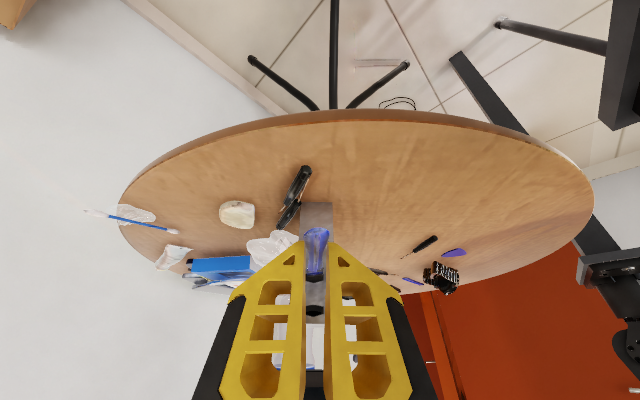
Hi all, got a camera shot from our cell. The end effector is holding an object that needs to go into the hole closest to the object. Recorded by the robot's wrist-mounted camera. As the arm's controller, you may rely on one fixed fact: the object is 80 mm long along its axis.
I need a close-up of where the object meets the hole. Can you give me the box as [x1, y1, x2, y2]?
[260, 210, 360, 310]
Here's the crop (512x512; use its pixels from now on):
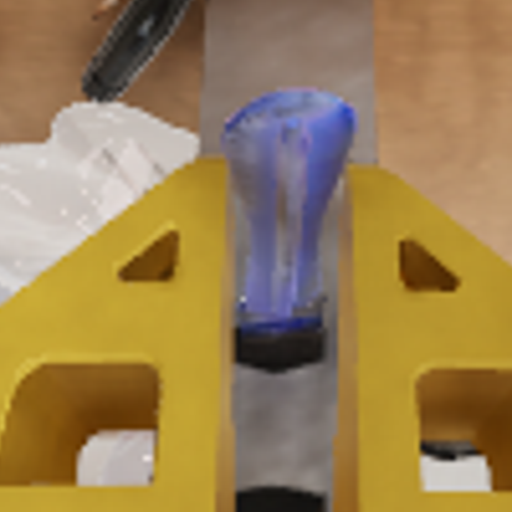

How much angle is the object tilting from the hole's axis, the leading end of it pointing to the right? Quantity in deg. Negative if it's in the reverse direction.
0

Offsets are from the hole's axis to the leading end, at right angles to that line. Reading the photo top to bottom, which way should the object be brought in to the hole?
Toward the bottom

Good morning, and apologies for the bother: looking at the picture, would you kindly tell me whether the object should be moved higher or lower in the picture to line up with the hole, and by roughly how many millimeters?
Lower, by 2.9 mm

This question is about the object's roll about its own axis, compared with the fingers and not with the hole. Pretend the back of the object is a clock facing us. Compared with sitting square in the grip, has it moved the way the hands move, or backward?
It has moved backward, 7°.

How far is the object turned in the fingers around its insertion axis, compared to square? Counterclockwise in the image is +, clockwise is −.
7°

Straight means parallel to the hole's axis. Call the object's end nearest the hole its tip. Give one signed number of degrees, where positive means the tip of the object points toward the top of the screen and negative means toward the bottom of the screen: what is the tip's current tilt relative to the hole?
3

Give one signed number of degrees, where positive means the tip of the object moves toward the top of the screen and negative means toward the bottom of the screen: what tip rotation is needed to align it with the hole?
-3
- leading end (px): (281, 323)
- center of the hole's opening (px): (275, 347)
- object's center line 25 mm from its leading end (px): (283, 282)
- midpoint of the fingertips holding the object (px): (286, 184)
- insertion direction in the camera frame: [-0.03, 0.55, 0.84]
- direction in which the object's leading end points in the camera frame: [-0.03, 0.50, 0.87]

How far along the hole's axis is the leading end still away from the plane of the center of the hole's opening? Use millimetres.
Hard to tell from nearly end-on: probably 0 to 12 mm. A side view would settle it.
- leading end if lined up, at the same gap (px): (275, 345)
